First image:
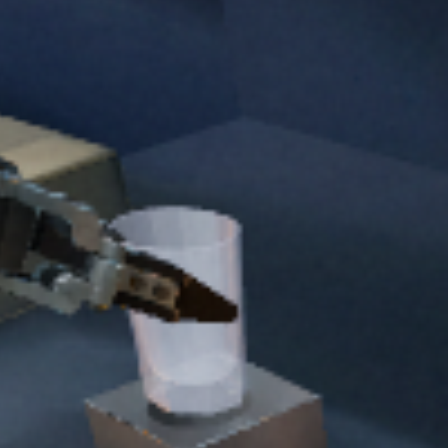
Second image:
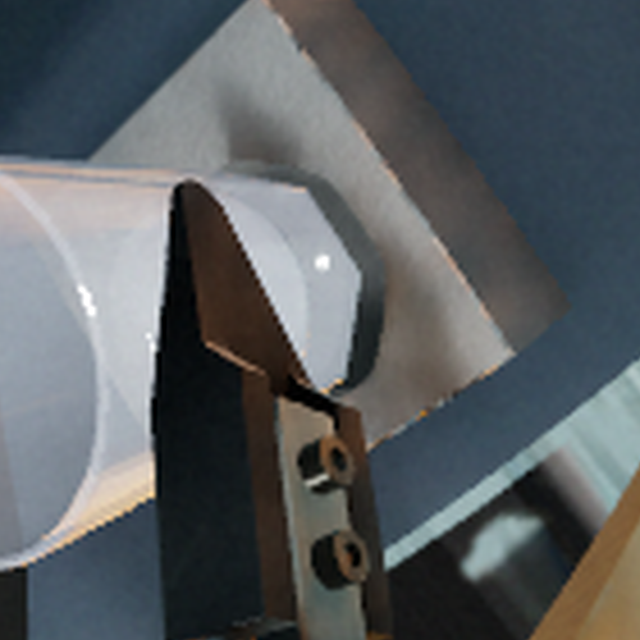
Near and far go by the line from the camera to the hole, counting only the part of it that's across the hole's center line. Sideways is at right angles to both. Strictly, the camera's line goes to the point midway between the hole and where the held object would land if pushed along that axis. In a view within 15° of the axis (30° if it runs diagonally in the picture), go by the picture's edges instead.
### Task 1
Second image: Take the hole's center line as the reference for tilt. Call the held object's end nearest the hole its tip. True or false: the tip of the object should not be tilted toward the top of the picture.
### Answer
False
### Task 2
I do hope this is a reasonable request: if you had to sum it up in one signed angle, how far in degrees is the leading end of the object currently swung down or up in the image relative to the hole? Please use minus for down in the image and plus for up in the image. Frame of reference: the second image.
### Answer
-3.7°
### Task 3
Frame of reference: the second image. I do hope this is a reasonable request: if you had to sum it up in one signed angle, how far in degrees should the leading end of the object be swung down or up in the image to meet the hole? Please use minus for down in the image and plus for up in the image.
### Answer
+3.7°
